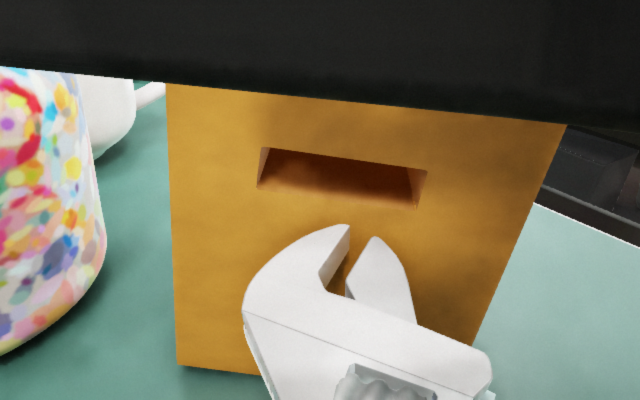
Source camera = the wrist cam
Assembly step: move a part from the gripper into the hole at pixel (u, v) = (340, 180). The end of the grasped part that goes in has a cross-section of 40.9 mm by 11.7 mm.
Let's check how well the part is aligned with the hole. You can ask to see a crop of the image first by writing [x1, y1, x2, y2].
[190, 30, 560, 400]
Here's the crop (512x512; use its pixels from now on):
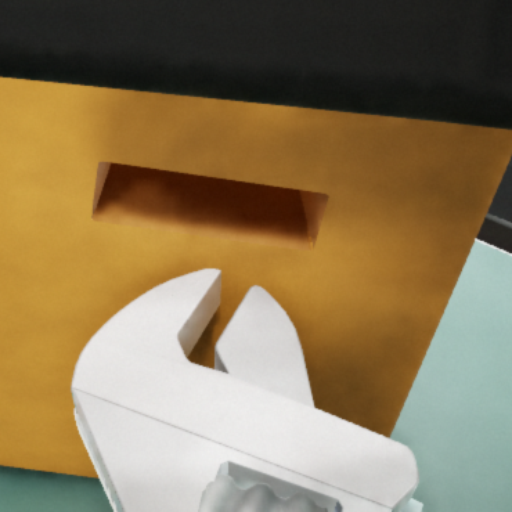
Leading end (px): (204, 284)
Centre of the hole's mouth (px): (207, 207)
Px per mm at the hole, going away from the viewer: 4.9
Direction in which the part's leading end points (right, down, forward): [0.05, -0.69, 0.72]
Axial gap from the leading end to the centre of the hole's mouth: 2.4 mm
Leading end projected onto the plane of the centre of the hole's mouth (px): (205, 277)
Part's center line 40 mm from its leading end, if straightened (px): (198, 454)
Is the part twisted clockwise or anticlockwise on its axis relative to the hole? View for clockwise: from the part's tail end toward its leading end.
Anticlockwise
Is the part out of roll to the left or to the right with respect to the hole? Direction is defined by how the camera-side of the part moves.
Left
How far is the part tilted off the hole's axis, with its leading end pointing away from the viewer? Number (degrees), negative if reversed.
-13
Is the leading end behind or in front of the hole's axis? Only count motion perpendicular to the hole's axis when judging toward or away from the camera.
Behind
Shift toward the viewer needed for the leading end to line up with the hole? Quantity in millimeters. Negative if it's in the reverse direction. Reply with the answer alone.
+15.3
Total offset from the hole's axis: 15.3 mm
